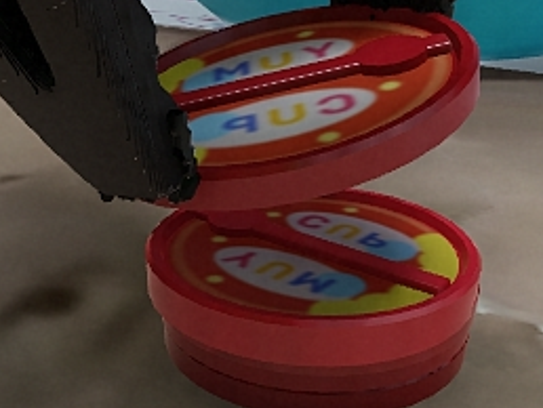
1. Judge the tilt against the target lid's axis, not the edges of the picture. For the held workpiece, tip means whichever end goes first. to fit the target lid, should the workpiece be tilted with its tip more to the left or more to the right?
left

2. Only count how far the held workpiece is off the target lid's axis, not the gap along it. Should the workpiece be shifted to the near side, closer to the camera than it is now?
No

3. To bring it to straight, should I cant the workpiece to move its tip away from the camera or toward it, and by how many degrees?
Tip toward the camera, 8°

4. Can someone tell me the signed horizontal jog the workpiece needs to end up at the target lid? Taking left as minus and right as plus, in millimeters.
+5 mm

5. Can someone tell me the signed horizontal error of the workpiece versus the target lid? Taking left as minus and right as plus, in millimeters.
-5 mm
